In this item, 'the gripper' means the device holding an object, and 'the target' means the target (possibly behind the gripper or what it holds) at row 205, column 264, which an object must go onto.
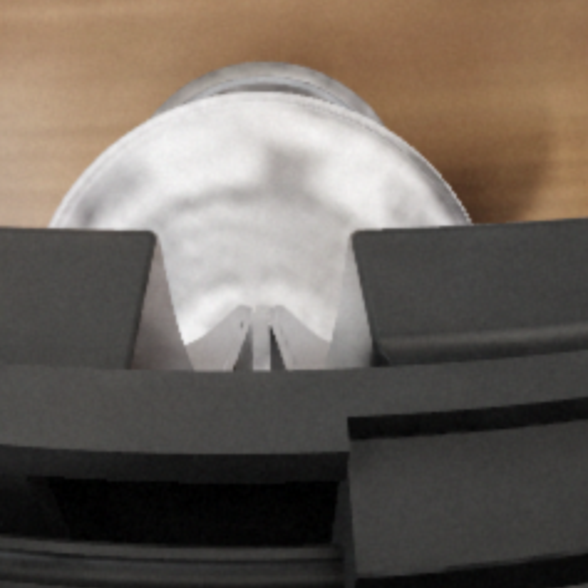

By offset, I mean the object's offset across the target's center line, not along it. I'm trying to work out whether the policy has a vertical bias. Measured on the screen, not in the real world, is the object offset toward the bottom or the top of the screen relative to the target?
Bottom

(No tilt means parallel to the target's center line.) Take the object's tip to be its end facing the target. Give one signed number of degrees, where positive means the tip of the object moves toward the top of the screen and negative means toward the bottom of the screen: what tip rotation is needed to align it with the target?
-5.8

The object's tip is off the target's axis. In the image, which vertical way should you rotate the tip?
Down

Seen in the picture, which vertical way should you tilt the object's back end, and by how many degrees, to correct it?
Up, 5.8°
